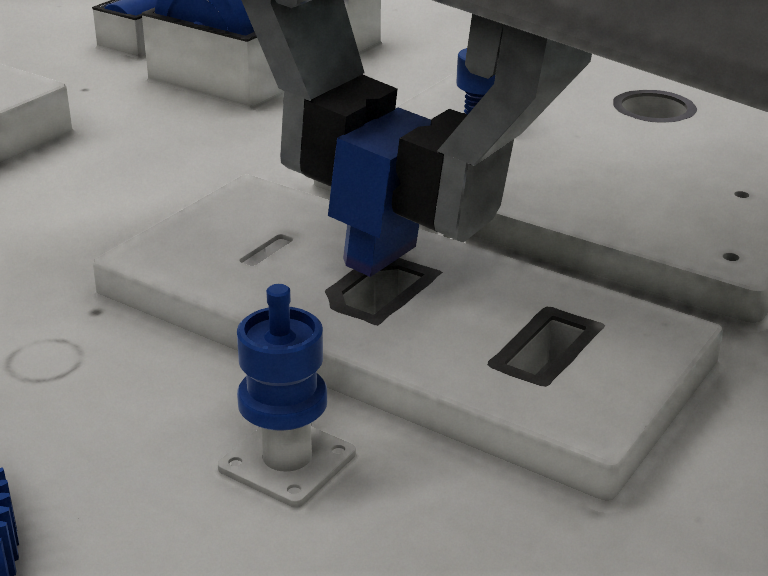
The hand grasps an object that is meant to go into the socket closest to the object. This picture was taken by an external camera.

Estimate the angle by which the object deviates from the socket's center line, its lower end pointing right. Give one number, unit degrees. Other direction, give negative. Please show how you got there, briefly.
Lower end at [377, 254]
20 mm back along its center line: [390, 164]
If it were straight, that would be at [378, 163]
The difference has a component of 11.9 px right
At about 5.22 px/mm, that's 11.9 / 5.22 = 2.3 mm
Its tail end leans asin(2.3 / 20) = 7° that way, so its lower end points left
Final answer: -7
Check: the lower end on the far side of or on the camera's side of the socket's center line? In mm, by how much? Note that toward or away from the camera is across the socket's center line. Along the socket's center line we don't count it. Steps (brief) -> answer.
Lower end at [377, 254], socket at [378, 286]
Gap along the axis ≈ 3.8 mm
Pushed straight in, it lands at [377, 270]
Its miss has a component of 16.0 px away from the camera
Scale that way ≈ 2.57 px/mm
Offset = 16.0 / 2.57 = 6.2 mm
Final answer: Far side, 6.2 mm
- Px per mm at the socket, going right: 5.1
